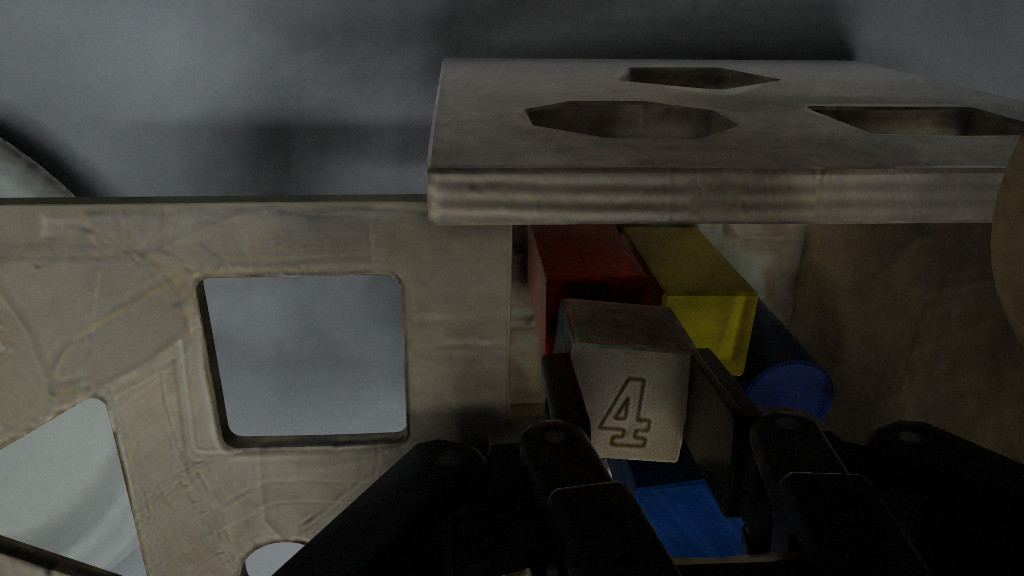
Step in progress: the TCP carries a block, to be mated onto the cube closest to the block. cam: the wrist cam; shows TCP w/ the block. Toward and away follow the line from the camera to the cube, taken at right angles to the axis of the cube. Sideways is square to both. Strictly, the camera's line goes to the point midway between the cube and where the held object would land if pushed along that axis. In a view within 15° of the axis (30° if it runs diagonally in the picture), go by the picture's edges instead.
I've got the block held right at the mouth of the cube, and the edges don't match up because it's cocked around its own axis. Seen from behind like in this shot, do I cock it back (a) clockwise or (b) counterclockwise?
b
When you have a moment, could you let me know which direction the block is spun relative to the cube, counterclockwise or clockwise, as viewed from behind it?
Clockwise
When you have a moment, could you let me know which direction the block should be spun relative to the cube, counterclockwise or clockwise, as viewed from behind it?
Counterclockwise
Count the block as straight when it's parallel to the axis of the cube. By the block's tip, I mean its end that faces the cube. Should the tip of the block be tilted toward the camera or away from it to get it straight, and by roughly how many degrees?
Toward the camera, 4°
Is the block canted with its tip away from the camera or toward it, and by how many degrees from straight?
Tip away from the camera, 4°
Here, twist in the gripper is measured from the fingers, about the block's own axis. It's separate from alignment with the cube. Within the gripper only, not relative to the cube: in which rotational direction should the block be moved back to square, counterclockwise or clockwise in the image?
Counterclockwise
